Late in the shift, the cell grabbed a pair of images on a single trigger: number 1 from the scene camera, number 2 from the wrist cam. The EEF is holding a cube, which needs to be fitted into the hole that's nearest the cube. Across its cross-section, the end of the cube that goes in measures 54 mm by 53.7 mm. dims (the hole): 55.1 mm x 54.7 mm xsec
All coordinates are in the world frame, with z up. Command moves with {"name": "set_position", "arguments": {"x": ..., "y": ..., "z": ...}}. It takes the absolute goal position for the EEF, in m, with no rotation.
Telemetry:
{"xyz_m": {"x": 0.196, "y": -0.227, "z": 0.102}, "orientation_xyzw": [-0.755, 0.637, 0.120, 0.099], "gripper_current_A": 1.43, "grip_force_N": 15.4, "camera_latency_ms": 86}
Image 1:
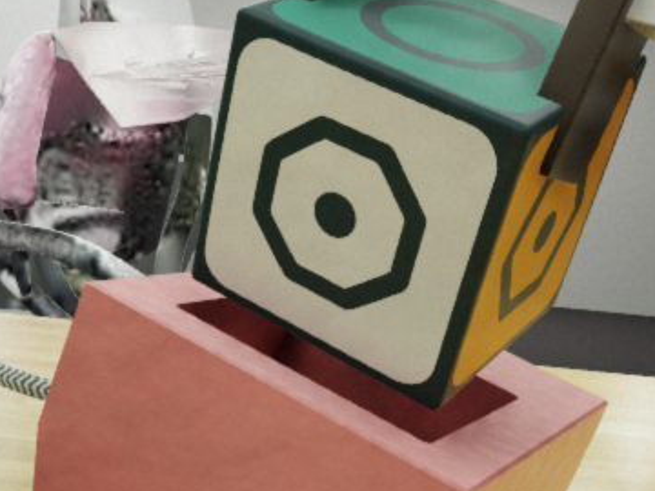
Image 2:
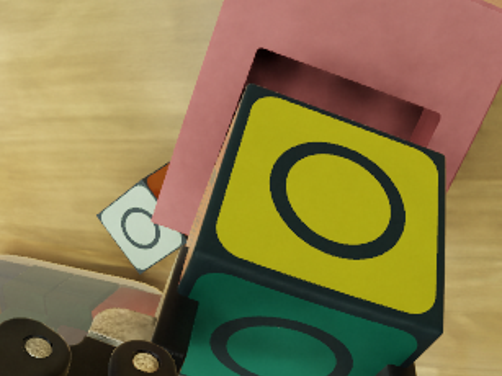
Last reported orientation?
[-0.755, 0.637, 0.120, 0.099]

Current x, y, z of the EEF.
{"x": 0.196, "y": -0.227, "z": 0.102}
